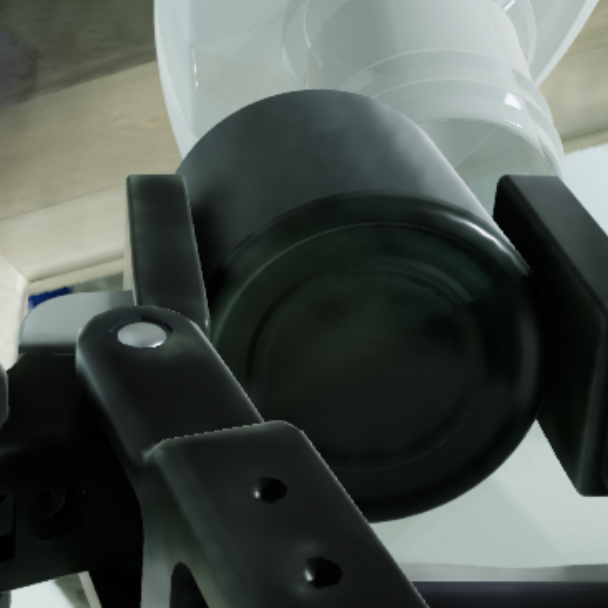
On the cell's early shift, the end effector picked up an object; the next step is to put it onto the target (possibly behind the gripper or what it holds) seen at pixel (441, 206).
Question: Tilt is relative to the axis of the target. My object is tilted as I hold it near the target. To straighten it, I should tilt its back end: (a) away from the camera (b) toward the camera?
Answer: a
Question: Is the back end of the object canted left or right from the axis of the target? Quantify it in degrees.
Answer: Right, 8 degrees
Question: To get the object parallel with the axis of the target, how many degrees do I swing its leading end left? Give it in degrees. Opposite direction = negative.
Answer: -8
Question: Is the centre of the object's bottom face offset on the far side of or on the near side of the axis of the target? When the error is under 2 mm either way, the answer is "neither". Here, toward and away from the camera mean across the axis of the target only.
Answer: Near side
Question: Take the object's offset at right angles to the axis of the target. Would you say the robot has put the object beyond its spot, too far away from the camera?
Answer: No
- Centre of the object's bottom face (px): (308, 230)
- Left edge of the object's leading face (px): (161, 261)
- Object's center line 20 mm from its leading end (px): (334, 291)
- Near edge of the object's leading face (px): (273, 92)
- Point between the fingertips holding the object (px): (330, 240)
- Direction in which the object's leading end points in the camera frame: [-0.01, -0.31, 0.95]
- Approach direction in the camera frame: [0.05, -0.64, 0.77]
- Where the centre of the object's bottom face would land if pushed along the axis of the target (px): (303, 191)
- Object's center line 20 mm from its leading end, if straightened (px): (320, 339)
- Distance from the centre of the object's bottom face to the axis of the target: 20 mm
